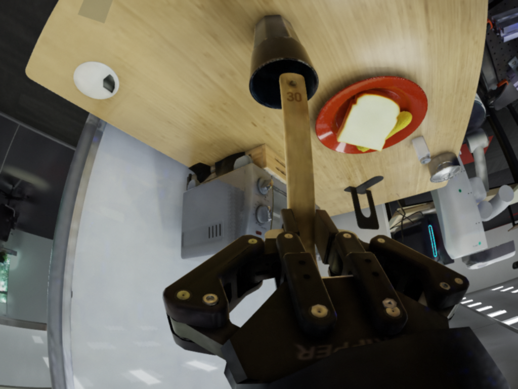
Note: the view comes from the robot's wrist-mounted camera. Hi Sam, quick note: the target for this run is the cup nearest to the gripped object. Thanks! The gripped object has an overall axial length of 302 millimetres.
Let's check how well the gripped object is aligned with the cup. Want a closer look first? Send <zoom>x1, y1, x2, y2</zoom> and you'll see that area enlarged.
<zoom>200, 0, 370, 170</zoom>
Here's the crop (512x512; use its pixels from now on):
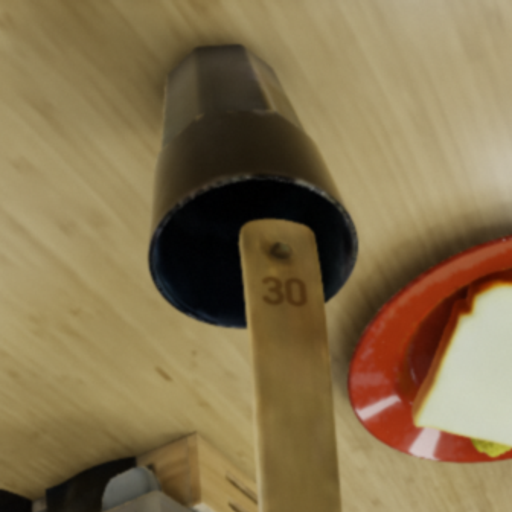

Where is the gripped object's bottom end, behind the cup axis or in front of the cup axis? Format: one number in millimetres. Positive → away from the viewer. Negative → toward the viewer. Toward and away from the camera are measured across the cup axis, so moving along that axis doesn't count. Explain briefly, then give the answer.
Leading end at (274, 226), cup at (254, 259)
Gap along the axis ≈ 11.1 mm
Pushed straight in, it lands at (269, 206)
Its miss has a component of 49.5 px toward the viewer
Scale that way ≈ 2.1 px/mm
Offset = 49.5 / 2.1 = 23.6 mm
So: -23.6

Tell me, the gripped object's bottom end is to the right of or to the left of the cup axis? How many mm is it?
right, 9.0 mm

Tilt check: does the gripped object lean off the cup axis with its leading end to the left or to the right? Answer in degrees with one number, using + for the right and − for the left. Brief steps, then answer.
Leading end at (274, 226)
50 mm back along its center line: (285, 342)
If it were straight, that would be at (297, 335)
The difference has a component of 13.3 px to the left
At about 3.43 px/mm, that's 13.3 / 3.43 = 3.9 mm
Its tail end leans asin(3.9 / 50) = 4° that way, so its leading end points to the right
So: +4

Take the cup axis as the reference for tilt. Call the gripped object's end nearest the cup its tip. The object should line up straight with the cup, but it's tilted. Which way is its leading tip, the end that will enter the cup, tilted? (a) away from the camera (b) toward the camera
b

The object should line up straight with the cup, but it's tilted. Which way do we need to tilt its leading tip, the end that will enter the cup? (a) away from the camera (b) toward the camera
a

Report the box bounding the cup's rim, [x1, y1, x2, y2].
[153, 180, 353, 326]

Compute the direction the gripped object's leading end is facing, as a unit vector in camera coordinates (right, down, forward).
[0.01, -0.94, 0.33]
